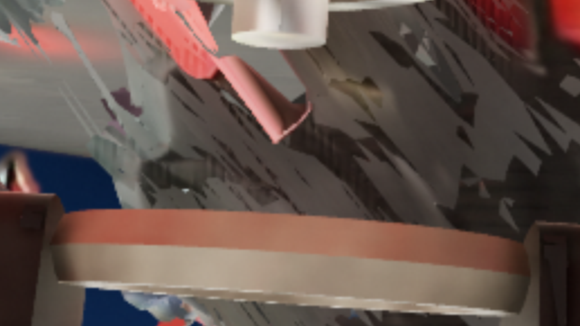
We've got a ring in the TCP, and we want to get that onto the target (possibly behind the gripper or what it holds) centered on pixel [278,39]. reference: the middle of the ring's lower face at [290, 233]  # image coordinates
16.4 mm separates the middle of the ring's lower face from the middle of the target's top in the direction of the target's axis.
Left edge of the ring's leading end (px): [55, 217]
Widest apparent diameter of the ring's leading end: 482 px
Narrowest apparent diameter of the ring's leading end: 34 px
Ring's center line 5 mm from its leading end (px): [286, 292]
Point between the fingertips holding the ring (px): [290, 232]
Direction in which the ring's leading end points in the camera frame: [0.07, -1.00, 0.06]
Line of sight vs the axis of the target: 79.4°
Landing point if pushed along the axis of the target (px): [302, 39]
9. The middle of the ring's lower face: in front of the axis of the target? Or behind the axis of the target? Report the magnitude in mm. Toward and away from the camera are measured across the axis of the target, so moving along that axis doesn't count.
0.5 mm in front
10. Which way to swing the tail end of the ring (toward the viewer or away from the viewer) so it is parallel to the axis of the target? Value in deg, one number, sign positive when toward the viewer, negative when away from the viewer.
-1.1
